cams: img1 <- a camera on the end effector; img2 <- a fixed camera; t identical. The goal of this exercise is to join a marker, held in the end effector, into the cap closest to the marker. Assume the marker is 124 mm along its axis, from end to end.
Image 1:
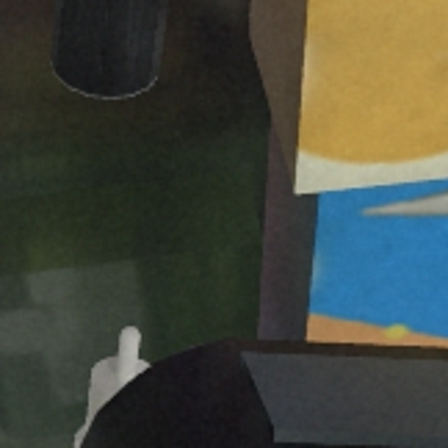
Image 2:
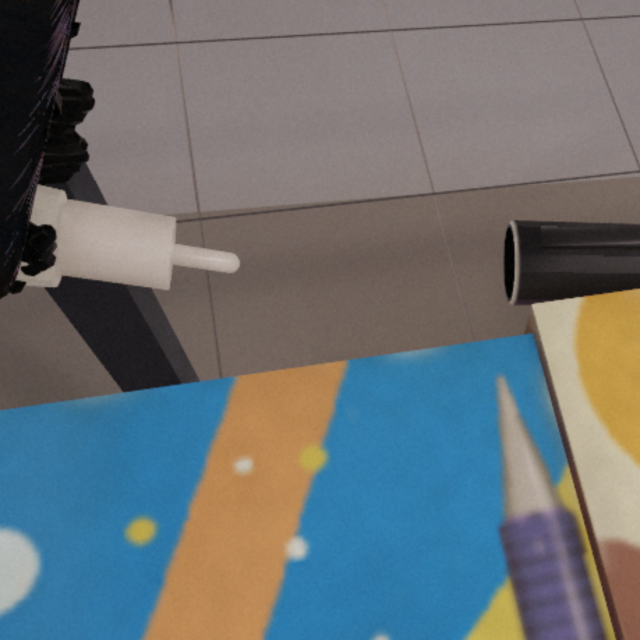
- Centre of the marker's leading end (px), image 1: (131, 328)
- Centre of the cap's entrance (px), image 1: (104, 65)
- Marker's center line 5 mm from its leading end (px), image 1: (126, 365)
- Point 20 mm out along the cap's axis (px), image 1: (87, 214)
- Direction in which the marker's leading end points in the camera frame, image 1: [0.07, -0.87, -0.49]
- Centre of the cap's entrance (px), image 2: (509, 262)
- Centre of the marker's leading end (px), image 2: (239, 264)
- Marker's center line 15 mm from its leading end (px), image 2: (79, 239)
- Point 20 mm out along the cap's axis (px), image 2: (342, 261)
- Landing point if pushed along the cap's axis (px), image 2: (520, 266)
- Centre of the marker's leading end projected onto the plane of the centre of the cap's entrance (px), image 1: (166, 114)
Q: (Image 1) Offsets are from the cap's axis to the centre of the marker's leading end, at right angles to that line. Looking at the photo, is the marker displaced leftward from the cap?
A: No
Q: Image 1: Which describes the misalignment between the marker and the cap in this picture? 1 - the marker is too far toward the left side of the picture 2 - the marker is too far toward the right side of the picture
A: 2
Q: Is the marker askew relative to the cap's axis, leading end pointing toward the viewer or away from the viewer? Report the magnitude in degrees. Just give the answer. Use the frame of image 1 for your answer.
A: Away, 14 deg
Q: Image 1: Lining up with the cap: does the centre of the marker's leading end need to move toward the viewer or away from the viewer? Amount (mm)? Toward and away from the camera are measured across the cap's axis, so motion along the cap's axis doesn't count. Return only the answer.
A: Away, 6 mm
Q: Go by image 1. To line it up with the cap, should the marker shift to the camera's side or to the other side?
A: the other side
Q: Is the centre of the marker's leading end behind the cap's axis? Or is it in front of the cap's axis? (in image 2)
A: In front
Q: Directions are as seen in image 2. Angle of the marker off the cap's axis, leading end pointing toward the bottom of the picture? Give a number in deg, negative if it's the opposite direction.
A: 9
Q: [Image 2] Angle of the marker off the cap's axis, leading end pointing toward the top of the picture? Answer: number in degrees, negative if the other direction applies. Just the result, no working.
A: -9
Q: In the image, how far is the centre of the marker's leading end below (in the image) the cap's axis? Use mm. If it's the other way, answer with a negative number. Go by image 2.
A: 0
